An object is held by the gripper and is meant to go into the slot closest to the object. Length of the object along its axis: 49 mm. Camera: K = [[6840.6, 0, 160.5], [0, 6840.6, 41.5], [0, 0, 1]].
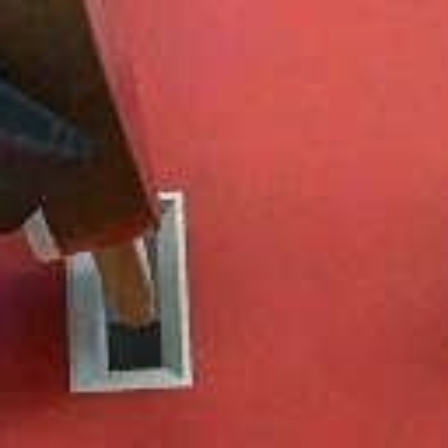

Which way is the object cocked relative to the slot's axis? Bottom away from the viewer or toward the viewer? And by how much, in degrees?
Toward, 13.5°
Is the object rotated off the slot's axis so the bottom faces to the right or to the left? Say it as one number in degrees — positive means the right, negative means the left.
7.1
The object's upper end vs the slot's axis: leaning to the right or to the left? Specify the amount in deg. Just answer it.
Left, 7.1°
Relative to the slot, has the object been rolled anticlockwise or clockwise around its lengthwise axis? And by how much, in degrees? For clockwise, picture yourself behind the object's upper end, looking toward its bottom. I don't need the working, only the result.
Anticlockwise, 8.3°
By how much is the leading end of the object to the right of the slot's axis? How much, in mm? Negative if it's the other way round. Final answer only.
1
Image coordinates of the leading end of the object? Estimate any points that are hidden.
(133, 283)
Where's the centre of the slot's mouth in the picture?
(126, 291)
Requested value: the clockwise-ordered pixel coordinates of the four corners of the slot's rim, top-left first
(79, 212), (167, 207), (174, 371), (86, 376)
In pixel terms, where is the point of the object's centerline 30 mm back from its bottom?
(40, 13)
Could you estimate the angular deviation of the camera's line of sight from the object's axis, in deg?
36.6°
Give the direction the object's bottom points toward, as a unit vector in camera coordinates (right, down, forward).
[0.19, 0.59, 0.78]
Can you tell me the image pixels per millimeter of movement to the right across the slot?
15.0
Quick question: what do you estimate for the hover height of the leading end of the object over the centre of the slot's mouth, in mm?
3 mm
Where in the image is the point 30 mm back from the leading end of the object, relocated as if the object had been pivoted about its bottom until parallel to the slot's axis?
(111, 100)
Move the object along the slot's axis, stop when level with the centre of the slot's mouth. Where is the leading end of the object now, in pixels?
(135, 298)
